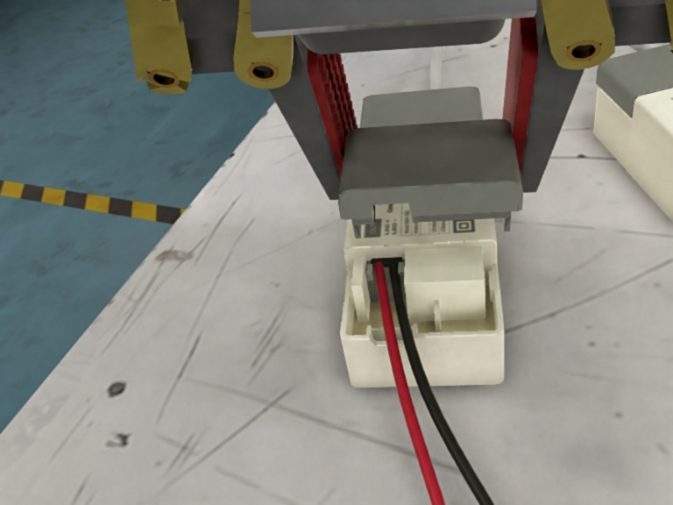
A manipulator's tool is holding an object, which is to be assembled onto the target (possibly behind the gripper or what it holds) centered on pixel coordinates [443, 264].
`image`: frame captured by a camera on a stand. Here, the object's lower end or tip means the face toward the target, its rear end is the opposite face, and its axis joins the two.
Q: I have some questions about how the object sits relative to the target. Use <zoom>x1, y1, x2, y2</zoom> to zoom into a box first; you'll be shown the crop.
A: <zoom>350, 150, 570, 370</zoom>
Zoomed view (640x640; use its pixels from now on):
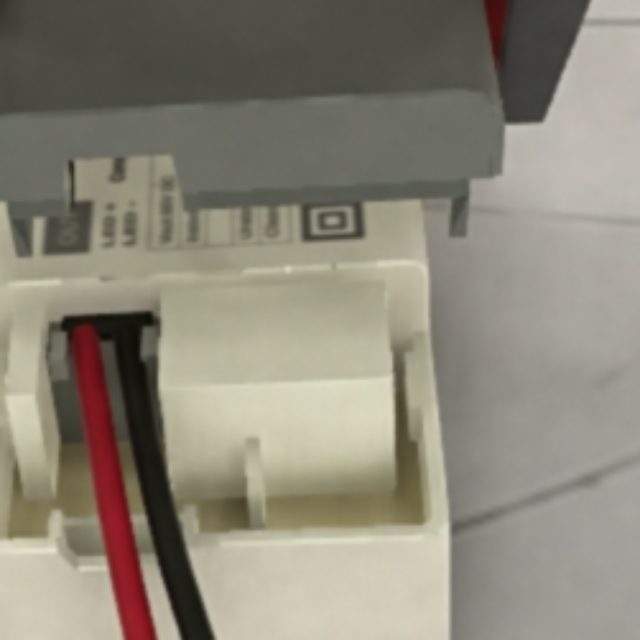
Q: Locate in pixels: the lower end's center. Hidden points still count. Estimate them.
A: [236, 169]
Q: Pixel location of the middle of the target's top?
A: [274, 332]
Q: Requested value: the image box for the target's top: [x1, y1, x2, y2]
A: [158, 276, 396, 390]
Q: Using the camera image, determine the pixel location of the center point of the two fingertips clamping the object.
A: [233, 13]
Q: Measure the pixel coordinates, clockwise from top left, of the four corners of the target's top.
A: [159, 291], [385, 276], [396, 377], [158, 390]
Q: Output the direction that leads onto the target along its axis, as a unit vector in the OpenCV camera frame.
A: [0.15, 0.74, 0.65]
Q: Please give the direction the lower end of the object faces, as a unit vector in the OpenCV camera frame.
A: [0.13, 0.74, 0.66]
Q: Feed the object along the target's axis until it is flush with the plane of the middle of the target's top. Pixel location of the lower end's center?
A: [249, 309]
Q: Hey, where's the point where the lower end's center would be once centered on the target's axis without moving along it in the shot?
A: [263, 191]
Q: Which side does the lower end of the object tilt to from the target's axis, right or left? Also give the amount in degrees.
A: 1° left
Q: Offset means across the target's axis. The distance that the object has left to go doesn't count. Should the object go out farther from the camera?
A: No
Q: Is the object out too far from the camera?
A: Yes
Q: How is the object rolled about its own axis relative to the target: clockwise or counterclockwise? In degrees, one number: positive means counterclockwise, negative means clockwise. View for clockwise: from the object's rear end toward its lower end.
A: 0
